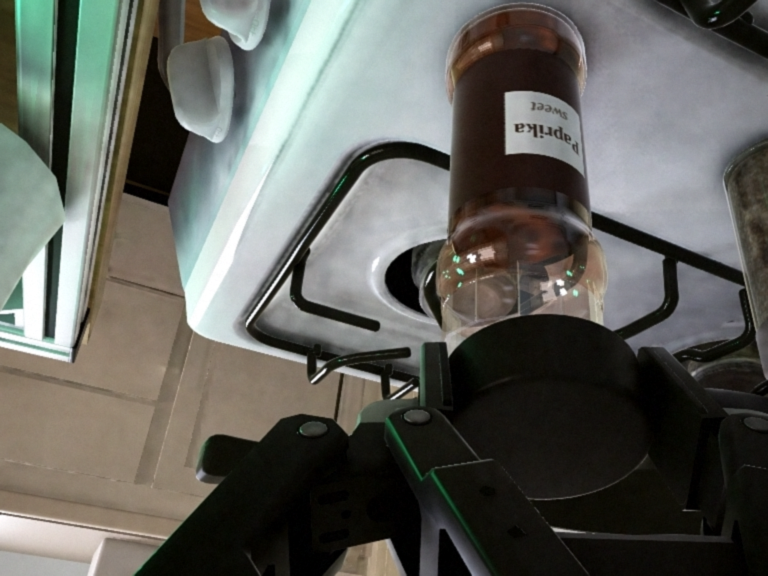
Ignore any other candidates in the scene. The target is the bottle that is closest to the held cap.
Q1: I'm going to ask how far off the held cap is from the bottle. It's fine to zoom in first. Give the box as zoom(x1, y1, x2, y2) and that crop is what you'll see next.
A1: zoom(360, 110, 760, 510)
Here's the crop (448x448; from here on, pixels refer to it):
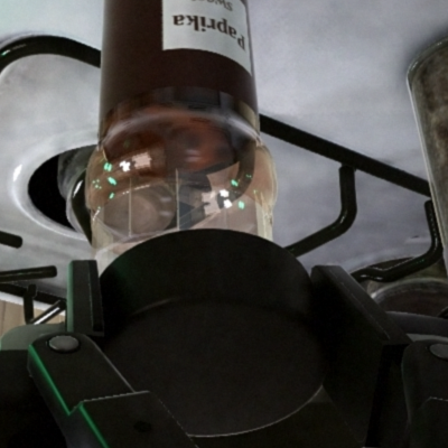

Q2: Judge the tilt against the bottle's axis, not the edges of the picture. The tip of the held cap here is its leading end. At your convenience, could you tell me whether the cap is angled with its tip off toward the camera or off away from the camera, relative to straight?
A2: Away

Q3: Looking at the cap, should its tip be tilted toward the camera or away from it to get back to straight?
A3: toward

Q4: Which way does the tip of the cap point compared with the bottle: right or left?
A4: Left

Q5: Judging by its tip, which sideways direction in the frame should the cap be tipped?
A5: Right

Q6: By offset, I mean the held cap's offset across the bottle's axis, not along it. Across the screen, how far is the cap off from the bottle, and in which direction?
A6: 4.1 mm to the right

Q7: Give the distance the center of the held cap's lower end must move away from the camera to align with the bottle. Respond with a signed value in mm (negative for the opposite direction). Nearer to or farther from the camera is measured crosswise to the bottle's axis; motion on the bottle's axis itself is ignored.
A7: +4.7

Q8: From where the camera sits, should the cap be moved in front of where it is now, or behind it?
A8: behind

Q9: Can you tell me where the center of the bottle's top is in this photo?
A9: (180, 270)

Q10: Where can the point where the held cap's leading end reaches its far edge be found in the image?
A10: (202, 372)

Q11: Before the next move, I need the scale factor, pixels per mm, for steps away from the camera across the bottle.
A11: 1.7

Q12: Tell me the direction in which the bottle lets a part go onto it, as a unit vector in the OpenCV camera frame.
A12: [0.08, -0.86, 0.50]

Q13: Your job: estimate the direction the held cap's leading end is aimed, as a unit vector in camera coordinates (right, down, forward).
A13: [0.08, -0.66, 0.75]

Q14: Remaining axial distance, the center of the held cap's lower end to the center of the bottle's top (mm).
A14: 11.3 mm

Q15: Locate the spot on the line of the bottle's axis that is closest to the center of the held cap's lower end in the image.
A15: (181, 314)

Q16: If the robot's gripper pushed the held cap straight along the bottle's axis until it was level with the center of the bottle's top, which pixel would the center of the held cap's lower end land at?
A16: (197, 262)
